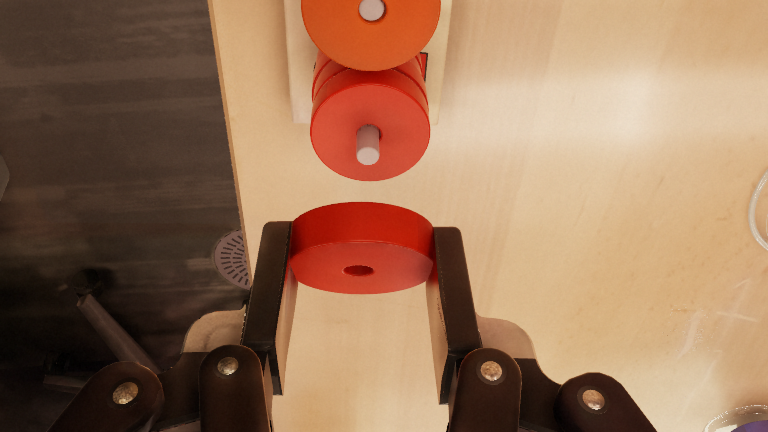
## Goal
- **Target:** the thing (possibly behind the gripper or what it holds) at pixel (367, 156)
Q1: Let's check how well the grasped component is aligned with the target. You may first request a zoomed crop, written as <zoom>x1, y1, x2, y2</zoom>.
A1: <zoom>200, 100, 470, 370</zoom>
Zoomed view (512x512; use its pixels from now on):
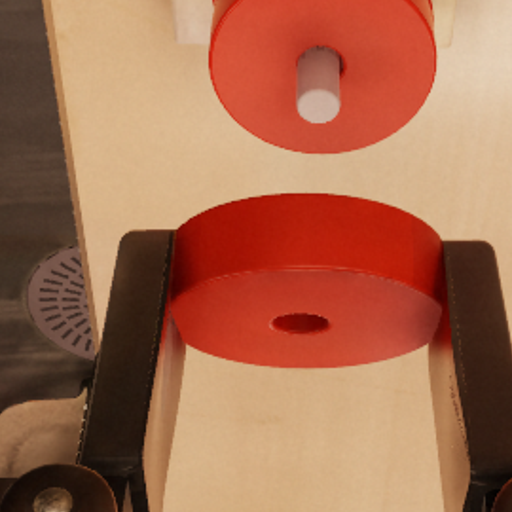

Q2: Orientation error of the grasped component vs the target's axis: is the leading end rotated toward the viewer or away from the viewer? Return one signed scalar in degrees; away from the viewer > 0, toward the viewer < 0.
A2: -22

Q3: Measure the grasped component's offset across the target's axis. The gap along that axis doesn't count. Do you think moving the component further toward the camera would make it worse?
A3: Yes

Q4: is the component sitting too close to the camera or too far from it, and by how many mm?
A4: too close to the camera, 2.0 mm
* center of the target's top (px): (318, 107)
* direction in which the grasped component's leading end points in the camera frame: [-0.01, -0.90, 0.43]
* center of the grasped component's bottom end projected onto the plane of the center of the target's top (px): (306, 96)
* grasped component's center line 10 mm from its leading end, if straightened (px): (306, 307)
